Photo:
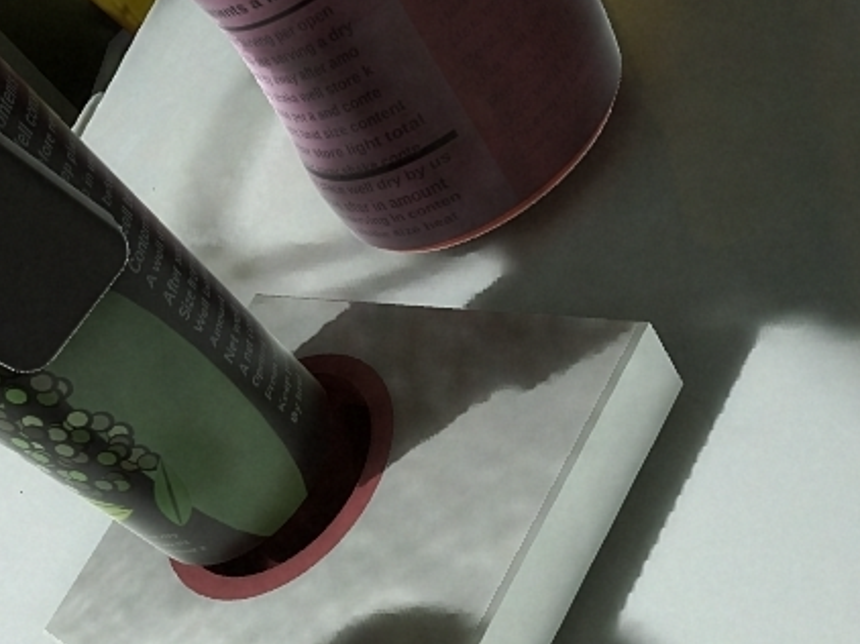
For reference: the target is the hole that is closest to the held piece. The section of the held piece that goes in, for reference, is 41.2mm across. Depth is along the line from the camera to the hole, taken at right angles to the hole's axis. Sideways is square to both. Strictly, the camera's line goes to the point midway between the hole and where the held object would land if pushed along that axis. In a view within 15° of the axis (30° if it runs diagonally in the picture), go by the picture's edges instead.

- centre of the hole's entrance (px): (271, 470)
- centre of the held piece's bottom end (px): (237, 463)
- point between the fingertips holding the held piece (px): (53, 238)
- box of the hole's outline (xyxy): [182, 373, 370, 576]
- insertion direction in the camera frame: [0.58, 0.48, 0.65]
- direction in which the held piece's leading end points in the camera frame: [0.56, 0.47, 0.68]
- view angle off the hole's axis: 53°
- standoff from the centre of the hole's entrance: 2.6 mm
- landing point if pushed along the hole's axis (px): (246, 470)
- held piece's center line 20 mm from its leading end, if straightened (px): (161, 400)
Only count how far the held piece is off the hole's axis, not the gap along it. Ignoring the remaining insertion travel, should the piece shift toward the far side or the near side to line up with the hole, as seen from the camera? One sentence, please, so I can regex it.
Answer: It should shift toward the near side.
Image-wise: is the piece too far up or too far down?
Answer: Too far down
